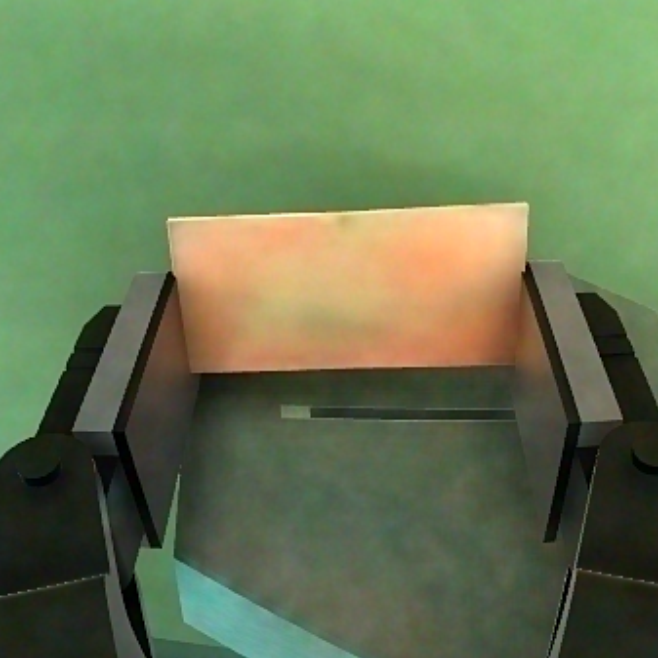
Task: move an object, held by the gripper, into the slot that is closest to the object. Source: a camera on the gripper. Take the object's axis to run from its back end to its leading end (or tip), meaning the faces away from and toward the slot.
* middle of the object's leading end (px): (350, 370)
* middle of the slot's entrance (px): (465, 414)
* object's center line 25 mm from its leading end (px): (338, 216)
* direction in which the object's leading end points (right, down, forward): [0.08, 0.91, 0.41]
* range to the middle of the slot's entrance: 13.5 cm
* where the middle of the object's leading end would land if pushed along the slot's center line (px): (342, 415)
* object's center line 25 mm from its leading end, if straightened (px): (372, 247)
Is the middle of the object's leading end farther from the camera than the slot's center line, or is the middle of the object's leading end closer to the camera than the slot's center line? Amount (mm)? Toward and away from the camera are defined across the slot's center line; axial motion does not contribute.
closer, 7.2 mm
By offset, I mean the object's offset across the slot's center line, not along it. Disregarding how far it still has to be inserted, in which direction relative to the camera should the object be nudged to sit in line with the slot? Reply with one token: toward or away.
away
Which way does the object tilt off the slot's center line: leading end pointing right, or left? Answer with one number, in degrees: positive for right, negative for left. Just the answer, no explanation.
15
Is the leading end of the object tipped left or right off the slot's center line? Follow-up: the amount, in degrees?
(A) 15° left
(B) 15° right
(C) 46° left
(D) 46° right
B
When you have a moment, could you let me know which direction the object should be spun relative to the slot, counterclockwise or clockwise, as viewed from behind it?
Counterclockwise
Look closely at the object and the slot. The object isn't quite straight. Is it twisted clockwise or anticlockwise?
clockwise
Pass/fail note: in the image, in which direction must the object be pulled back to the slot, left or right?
Right
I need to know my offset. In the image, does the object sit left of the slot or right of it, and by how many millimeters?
Left of it, 19.8 mm
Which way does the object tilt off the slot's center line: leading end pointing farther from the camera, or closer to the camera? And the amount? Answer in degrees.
closer, 15°
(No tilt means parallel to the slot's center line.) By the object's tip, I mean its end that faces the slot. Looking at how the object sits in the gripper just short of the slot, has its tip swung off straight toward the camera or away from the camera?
Its tip has swung 15° toward the camera.
